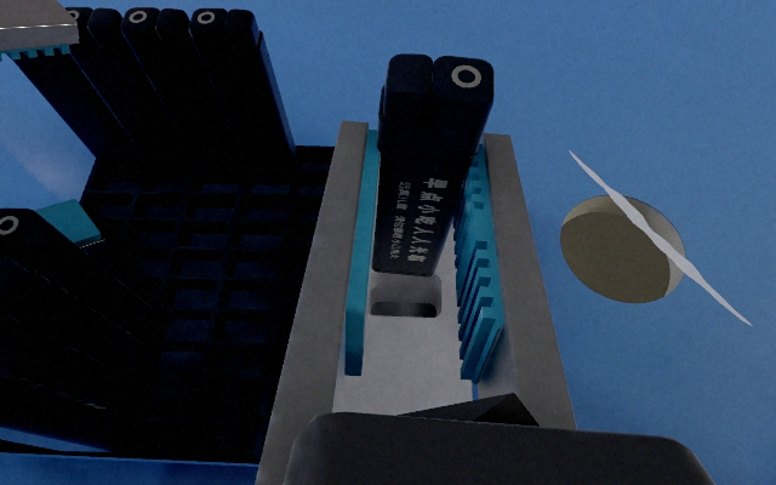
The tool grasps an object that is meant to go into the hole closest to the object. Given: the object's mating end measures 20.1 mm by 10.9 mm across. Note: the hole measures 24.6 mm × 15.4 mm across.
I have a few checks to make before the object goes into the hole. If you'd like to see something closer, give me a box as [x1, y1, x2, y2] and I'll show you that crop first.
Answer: [200, 100, 510, 410]
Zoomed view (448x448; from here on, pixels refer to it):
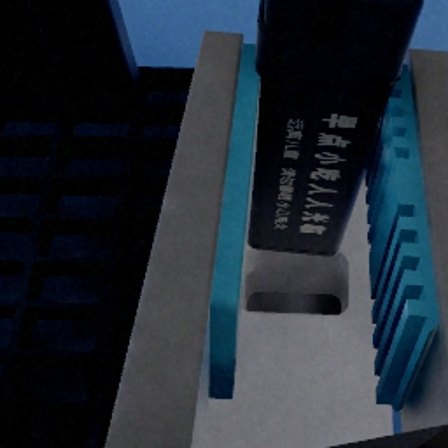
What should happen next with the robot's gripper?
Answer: Tilt the object's upper end 4.3° left, pivoting on its lower end. Twist it 2.4° counterclockwise, as seen from its upper end. Shift the object 6.7 mm to the near side. Then push it straight in.
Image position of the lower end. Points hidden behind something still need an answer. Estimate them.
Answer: (293, 231)
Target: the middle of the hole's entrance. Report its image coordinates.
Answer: (294, 281)
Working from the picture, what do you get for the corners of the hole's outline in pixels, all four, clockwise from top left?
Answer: (241, 248), (348, 251), (348, 315), (237, 311)
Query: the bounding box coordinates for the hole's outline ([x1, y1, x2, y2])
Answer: [237, 248, 348, 315]
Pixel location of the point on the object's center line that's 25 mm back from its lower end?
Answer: (304, 175)
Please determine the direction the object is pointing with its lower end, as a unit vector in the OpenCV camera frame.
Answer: [-0.05, 0.44, 0.89]
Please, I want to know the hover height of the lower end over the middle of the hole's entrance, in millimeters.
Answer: 11.6
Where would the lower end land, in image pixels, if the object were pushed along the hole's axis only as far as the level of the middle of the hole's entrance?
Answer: (293, 253)
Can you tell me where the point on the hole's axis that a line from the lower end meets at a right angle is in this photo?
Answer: (294, 260)
